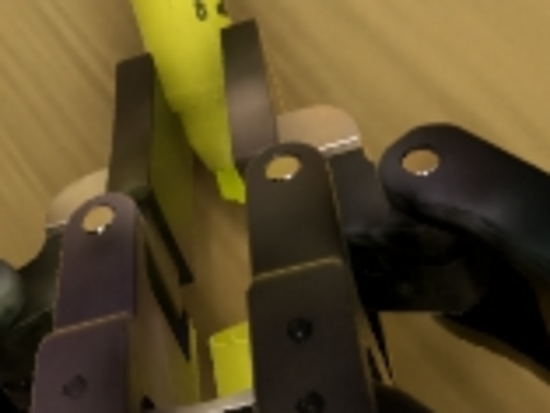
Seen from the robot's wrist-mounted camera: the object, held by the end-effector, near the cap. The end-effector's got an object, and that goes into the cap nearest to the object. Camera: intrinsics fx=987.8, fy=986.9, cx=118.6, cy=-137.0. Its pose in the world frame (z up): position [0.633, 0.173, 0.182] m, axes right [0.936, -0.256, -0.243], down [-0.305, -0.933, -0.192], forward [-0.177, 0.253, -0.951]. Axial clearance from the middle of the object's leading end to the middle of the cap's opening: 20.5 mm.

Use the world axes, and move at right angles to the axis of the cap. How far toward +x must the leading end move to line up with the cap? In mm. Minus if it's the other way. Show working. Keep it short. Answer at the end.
Move to the right ≈ -5.5 mm, along [0.99, 0.00, -0.17]
Move further from the camera ≈ 1.7 mm, along [-0.17, 0.00, -0.99]
x: -5.5 × 0.99 + 1.7 × -0.17 = -5.7 mm
Answer: -5.7

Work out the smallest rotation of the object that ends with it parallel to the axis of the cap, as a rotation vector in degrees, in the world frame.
[-4, 0, -1]

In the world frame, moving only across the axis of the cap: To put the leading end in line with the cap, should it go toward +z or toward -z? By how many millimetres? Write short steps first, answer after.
Move to the right ≈ -5.5 mm, along [0.99, 0.00, -0.17]
Move further from the camera ≈ 1.7 mm, along [-0.17, 0.00, -0.99]
z: -5.5 × -0.17 + 1.7 × -0.99 = -0.7 mm
Answer: 0.7 mm -z

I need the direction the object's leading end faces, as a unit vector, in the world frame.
[0.01, -1.00, -0.06]
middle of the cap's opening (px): [248, 330]
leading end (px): [245, 205]
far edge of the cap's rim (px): [246, 323]
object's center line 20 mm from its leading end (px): [212, 96]
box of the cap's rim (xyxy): [213, 318, 284, 343]
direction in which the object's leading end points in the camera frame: [0.28, 0.94, -0.20]
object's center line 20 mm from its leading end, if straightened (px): [214, 96]
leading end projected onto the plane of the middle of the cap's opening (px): [278, 324]
